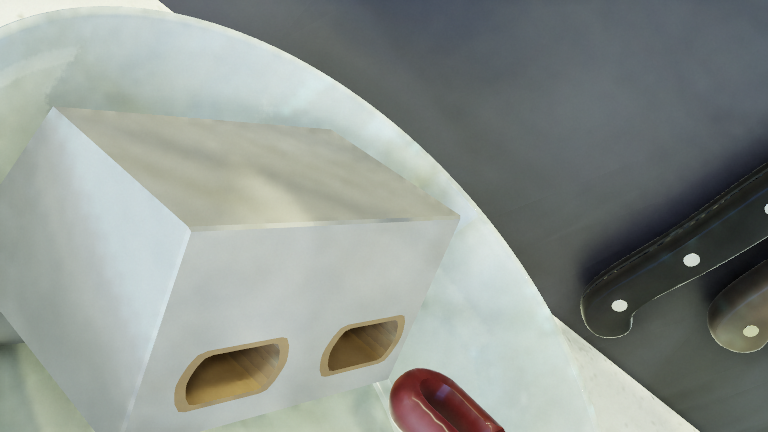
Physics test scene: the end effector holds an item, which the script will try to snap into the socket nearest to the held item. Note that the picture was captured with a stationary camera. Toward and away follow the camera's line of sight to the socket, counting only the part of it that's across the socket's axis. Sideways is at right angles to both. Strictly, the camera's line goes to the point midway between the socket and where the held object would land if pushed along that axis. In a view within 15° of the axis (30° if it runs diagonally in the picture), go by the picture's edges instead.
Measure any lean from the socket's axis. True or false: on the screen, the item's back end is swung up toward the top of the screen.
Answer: False

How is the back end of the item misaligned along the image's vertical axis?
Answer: Tilted down

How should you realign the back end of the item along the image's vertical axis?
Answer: Tilt it up

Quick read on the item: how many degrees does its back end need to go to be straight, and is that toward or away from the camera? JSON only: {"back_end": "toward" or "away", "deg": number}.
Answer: {"back_end": "toward", "deg": 9}

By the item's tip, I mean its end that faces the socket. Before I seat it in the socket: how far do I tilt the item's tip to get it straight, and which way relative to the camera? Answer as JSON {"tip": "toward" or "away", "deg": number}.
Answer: {"tip": "away", "deg": 9}
